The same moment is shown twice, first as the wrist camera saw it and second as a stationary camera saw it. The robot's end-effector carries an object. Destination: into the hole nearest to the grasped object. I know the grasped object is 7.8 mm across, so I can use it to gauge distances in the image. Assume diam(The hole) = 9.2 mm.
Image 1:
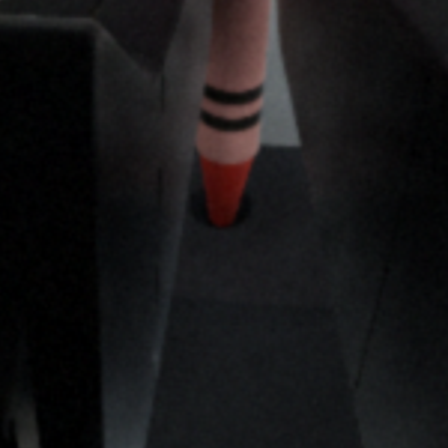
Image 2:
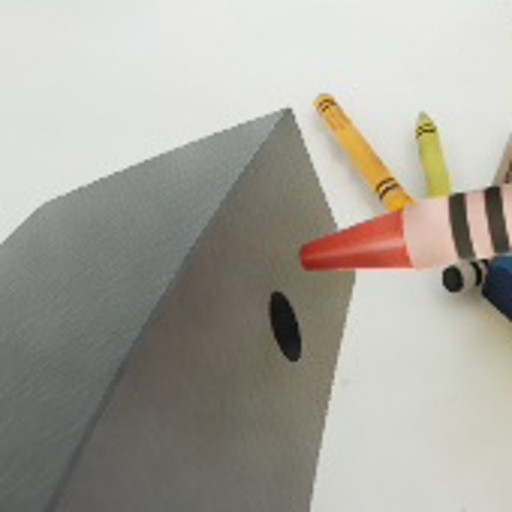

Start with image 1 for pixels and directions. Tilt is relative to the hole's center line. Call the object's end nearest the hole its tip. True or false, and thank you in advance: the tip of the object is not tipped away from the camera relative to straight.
True
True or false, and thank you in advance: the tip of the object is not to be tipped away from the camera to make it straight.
False
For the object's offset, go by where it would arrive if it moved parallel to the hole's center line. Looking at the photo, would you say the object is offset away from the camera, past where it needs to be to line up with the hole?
No
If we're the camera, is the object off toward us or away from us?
toward us
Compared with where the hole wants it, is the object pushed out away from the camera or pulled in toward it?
Pulled in
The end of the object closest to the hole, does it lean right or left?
It leans left.
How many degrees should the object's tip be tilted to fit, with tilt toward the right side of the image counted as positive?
2°
